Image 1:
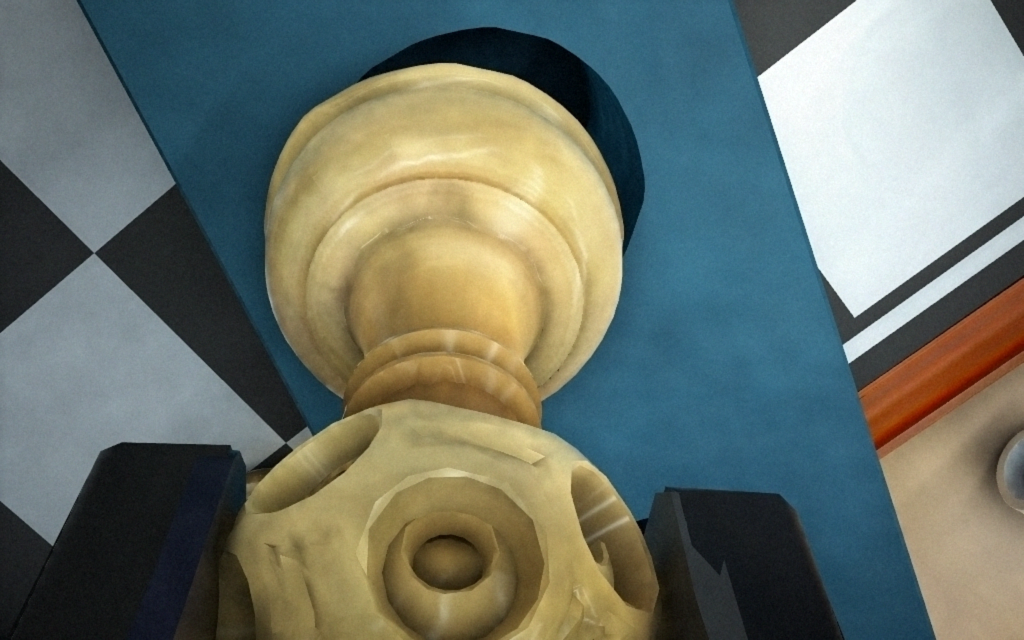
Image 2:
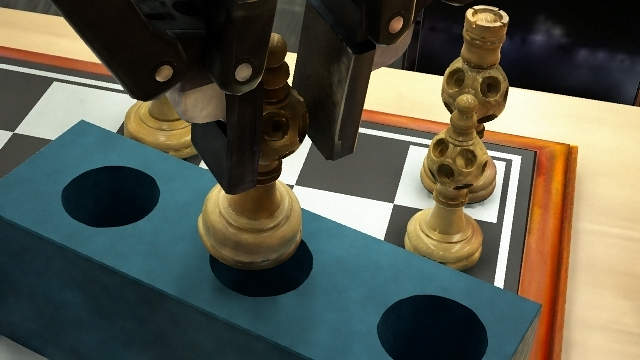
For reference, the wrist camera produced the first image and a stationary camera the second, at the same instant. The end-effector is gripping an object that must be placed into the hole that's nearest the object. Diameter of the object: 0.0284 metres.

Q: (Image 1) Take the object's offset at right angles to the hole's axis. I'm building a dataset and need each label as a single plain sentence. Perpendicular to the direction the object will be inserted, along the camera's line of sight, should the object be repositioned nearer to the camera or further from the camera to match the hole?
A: It should be repositioned further from the camera.
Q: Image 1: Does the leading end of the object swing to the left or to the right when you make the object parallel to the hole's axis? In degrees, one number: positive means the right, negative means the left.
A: -3
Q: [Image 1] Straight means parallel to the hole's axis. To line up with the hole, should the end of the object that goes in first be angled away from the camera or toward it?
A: away
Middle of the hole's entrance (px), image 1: (482, 193)
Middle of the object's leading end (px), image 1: (443, 231)
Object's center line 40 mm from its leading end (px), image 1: (431, 583)
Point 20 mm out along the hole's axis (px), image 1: (496, 264)
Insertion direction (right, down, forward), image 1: [-0.07, -0.37, 0.93]
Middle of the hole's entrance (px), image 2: (261, 260)
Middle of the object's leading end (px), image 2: (250, 231)
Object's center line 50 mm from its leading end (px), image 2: (264, 96)
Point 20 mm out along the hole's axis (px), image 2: (262, 206)
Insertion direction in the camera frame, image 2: [-0.05, 0.78, 0.62]
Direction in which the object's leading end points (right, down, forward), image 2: [-0.12, 0.68, 0.72]
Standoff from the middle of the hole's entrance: 12.6 mm
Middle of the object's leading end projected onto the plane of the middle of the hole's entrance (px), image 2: (249, 265)
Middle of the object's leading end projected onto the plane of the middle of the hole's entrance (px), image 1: (440, 189)
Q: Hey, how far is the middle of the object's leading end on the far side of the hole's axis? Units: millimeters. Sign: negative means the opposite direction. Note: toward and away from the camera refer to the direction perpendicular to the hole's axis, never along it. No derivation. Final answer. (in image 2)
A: -2.0
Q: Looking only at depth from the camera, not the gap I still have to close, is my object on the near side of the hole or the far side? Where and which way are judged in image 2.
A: It's on the near side.
